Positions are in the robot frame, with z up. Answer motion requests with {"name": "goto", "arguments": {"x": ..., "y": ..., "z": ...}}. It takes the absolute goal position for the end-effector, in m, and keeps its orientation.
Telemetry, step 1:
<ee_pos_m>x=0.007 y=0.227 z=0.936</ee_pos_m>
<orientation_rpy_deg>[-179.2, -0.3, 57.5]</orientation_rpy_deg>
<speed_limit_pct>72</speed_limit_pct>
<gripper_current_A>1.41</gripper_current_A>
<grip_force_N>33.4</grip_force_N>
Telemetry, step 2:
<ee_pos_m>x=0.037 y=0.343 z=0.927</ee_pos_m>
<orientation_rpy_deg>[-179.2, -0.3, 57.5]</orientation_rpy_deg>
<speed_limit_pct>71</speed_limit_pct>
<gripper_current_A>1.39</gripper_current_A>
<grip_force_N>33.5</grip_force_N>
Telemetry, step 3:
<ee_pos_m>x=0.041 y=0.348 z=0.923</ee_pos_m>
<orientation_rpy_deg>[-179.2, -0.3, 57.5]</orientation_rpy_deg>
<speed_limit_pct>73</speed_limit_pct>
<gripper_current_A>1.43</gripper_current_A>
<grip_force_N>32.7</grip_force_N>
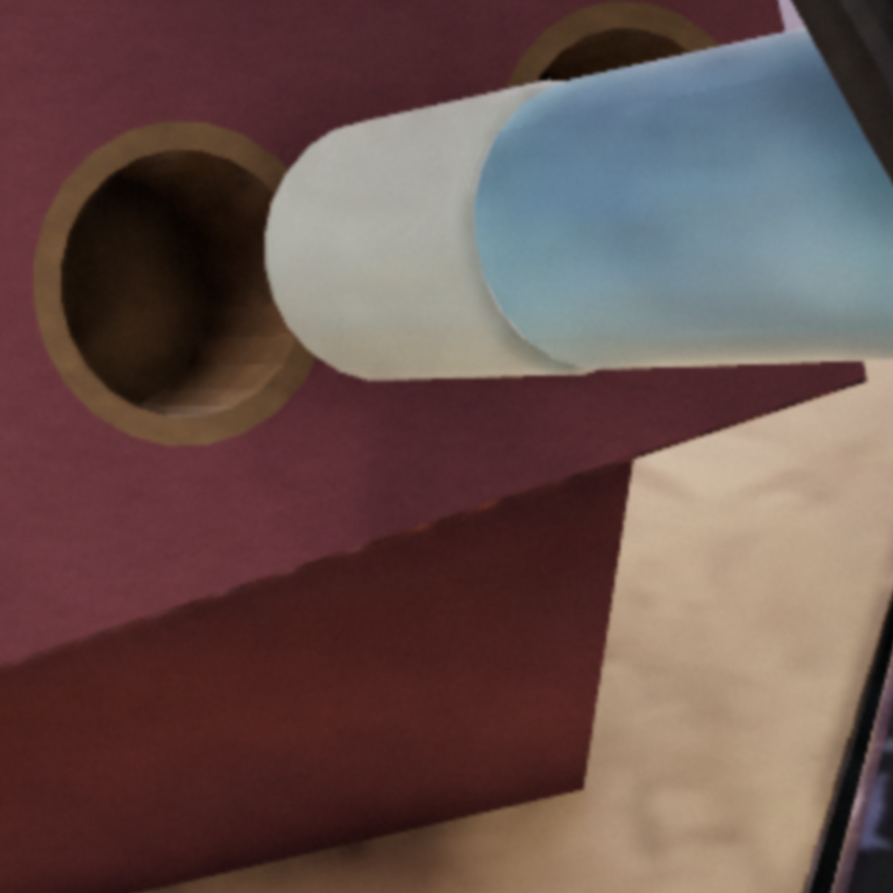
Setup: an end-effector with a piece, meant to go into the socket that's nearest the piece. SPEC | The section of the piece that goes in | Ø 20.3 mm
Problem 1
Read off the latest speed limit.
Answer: 73%
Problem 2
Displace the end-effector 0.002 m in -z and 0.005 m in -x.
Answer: {"name": "goto", "arguments": {"x": 0.036, "y": 0.348, "z": 0.921}}
